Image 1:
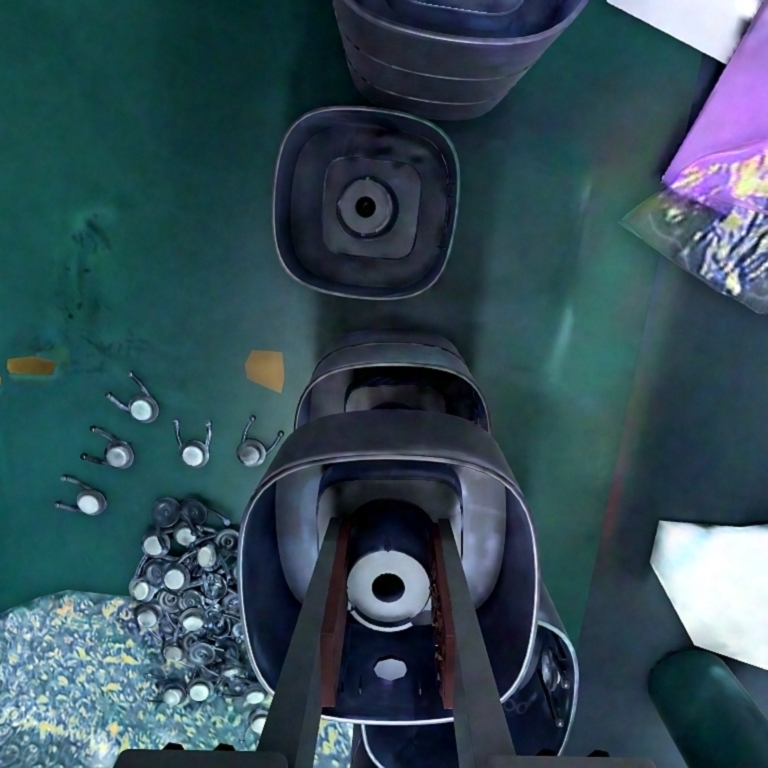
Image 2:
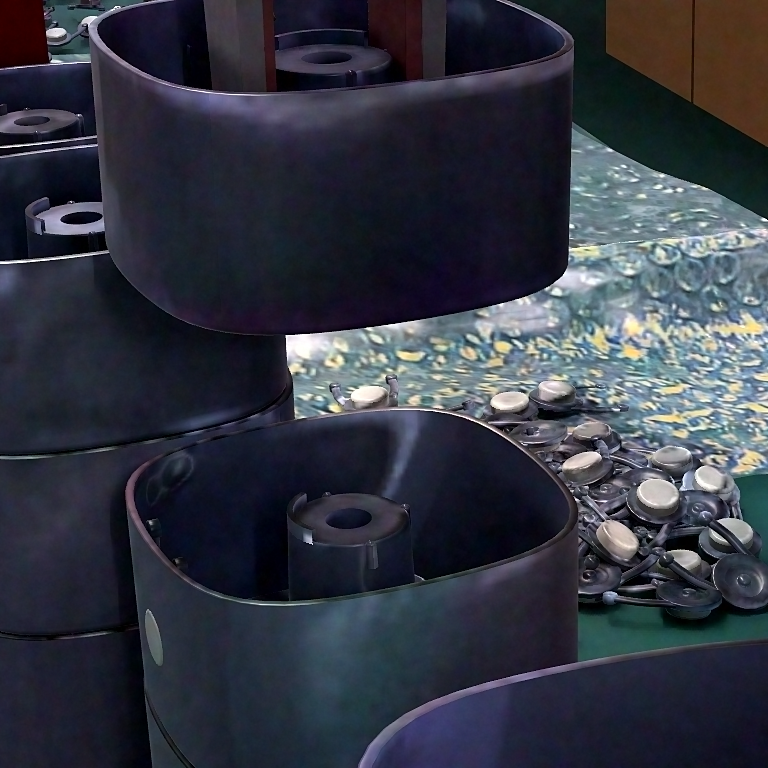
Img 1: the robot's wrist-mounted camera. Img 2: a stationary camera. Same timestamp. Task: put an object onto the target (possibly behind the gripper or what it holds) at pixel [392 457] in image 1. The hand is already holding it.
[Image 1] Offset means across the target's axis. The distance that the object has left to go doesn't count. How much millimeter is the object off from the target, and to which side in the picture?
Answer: 1.3 mm to the left
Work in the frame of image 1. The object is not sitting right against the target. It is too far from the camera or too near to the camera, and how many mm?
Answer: Too far from the camera, by 4.3 mm.
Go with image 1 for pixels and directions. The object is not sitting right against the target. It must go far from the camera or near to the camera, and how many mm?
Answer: Near to the camera, by 4.3 mm.
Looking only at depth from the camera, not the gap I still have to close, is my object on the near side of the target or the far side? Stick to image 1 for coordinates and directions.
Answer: It's on the far side.
